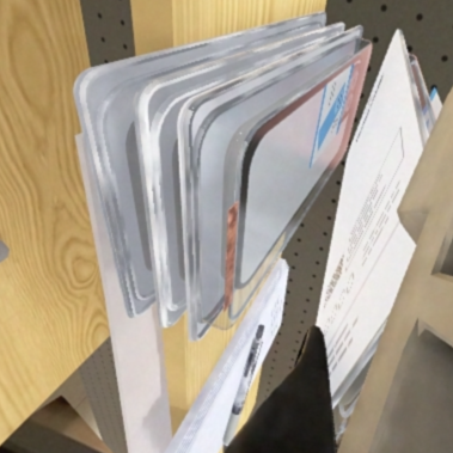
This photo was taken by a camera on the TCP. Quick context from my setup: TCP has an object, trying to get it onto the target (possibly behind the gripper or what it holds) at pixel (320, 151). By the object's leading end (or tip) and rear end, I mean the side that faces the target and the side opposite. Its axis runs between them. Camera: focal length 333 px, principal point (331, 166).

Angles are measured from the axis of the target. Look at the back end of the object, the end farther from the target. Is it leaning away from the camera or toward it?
Away
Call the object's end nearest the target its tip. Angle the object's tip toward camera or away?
away
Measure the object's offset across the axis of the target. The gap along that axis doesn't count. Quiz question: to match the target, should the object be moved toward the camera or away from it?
Away from it
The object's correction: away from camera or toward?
Away from the camera.
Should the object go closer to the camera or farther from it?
Farther
